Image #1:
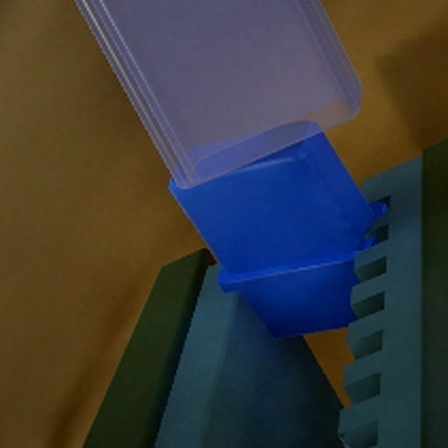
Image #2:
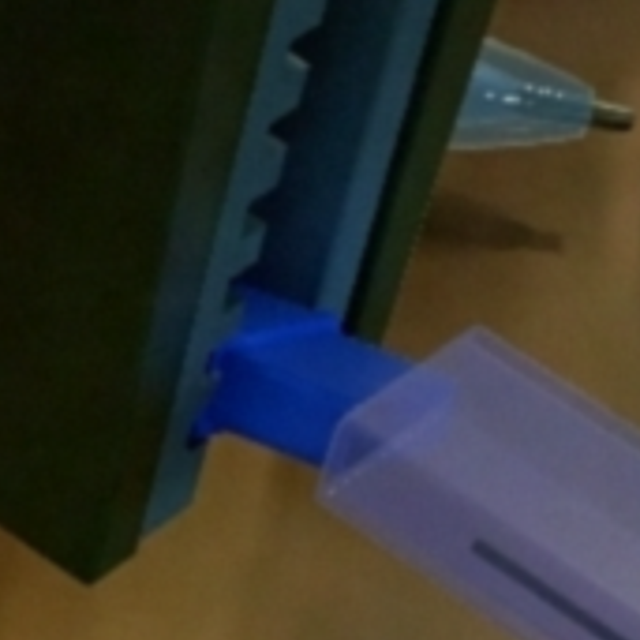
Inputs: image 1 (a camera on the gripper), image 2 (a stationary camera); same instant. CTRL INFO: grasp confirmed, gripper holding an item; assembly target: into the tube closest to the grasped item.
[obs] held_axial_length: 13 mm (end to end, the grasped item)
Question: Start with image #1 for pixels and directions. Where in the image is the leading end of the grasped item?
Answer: (239, 151)
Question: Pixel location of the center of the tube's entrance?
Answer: (272, 138)
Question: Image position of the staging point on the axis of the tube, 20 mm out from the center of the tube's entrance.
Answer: (427, 433)
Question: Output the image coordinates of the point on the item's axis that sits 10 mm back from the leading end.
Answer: (319, 274)
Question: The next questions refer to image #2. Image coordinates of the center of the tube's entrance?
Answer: (396, 410)
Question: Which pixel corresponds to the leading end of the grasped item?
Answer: (401, 428)
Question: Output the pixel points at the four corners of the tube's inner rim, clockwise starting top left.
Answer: (341, 424), (471, 332), (449, 398), (320, 489)
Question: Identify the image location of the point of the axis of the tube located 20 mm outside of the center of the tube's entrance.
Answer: (54, 179)
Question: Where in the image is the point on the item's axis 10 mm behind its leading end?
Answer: (223, 357)
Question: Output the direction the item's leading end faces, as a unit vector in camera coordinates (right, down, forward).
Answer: [0.75, 0.43, -0.51]
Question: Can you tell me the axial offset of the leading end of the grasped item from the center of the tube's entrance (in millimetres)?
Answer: 0.9 mm
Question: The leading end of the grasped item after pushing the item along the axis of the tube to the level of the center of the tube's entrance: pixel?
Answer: (416, 438)
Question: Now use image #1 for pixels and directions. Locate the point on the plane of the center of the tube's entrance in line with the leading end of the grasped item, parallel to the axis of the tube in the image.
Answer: (232, 138)
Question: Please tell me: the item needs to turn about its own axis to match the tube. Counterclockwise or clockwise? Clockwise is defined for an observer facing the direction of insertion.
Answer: clockwise
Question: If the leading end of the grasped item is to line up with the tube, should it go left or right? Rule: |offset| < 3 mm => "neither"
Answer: neither
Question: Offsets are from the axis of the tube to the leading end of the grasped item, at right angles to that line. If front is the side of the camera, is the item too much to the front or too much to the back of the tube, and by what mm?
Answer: Too much to the back, 3.8 mm.
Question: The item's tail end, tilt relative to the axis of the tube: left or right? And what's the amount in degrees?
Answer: right, 4 deg
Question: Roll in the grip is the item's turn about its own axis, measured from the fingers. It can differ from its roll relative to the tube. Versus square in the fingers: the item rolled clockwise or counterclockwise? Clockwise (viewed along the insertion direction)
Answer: counterclockwise
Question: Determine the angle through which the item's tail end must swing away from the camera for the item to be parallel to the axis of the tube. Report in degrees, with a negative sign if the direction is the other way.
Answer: -13
